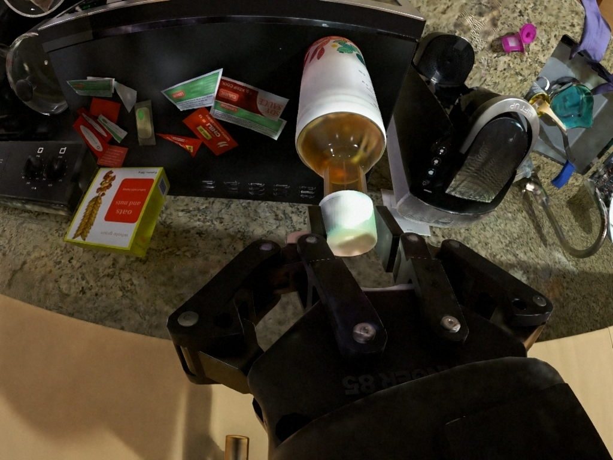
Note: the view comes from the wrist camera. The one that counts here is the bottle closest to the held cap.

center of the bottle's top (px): (346, 201)
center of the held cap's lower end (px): (345, 207)
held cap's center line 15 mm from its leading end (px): (346, 229)
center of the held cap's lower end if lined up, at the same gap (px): (346, 211)
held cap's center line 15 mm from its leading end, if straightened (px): (347, 228)
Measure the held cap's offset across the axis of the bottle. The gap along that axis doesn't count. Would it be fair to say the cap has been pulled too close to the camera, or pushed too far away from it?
pulled
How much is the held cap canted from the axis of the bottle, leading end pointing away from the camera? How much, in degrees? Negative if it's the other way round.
-1
